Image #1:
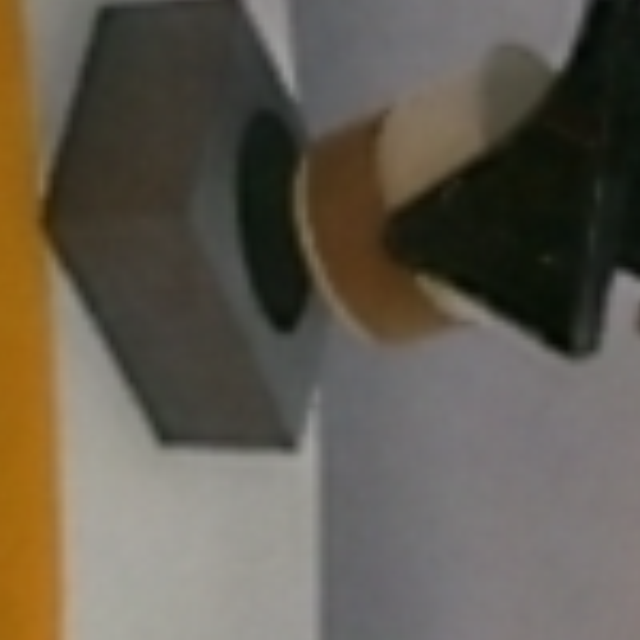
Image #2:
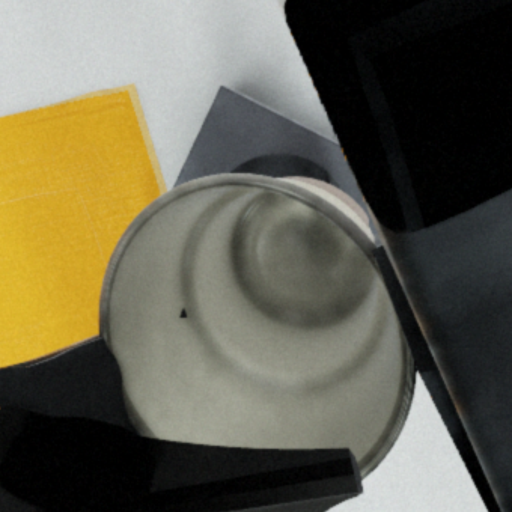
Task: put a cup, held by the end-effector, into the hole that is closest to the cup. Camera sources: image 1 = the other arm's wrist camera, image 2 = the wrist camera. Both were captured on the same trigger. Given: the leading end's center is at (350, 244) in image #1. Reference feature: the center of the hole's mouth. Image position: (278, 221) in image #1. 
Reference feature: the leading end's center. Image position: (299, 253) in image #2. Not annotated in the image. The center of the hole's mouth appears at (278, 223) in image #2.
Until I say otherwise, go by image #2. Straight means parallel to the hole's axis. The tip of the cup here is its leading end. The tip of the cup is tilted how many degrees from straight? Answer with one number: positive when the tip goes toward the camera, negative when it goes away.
-13°
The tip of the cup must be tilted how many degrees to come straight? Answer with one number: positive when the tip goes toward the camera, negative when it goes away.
+13°
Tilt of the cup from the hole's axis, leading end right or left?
right
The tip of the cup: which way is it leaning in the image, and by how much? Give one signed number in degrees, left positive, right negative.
-14°
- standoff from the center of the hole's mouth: 2.34 cm
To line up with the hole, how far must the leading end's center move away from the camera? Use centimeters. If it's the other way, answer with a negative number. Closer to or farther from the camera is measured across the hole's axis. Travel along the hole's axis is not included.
-0.71
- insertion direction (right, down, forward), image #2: [0.00, -0.19, 0.98]
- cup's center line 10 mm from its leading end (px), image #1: (373, 235)
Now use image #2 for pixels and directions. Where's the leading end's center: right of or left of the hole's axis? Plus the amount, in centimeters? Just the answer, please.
0.66 cm right
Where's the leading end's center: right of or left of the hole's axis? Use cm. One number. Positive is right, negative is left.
0.66
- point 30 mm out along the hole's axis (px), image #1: (360, 219)
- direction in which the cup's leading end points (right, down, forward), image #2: [0.28, -0.02, 0.96]
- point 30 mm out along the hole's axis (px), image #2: (282, 247)
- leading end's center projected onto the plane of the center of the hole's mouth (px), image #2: (294, 234)
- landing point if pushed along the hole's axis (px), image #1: (287, 245)
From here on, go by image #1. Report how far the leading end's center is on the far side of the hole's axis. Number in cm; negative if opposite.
0.60
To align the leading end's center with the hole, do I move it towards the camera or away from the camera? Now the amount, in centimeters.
0.60 cm towards
